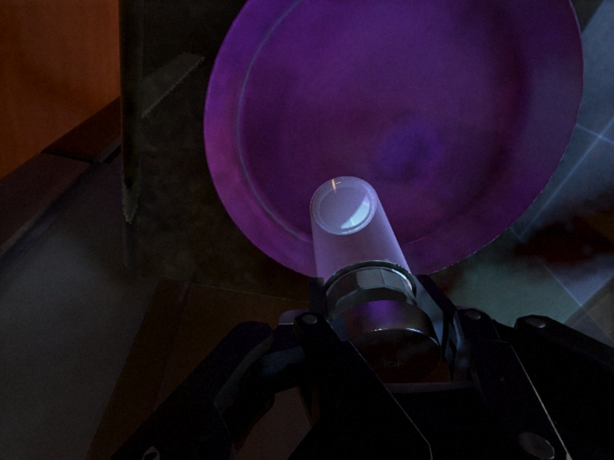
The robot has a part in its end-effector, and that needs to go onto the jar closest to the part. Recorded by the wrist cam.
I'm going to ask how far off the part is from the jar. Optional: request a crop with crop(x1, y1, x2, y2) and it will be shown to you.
crop(280, 240, 440, 400)
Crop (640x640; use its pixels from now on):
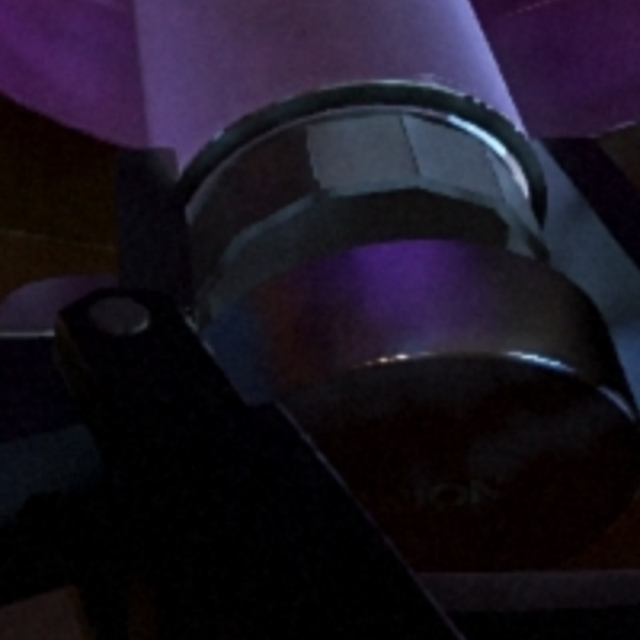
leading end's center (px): x=392, y=381
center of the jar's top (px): x=373, y=306
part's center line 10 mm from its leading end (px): x=412, y=471
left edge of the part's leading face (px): x=183, y=421
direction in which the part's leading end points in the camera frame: [-0.03, -0.61, 0.79]
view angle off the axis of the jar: 51°
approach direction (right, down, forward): [-0.05, -0.58, 0.81]
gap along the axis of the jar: 7.8 mm
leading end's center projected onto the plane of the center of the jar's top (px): x=375, y=320
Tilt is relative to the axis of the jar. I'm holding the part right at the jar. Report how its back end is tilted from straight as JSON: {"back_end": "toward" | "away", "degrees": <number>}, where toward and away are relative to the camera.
{"back_end": "away", "degrees": 2}
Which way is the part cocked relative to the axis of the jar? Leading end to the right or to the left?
right
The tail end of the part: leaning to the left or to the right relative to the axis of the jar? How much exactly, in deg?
2° left
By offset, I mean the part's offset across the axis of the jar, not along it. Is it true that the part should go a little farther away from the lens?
No
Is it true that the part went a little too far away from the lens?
Yes
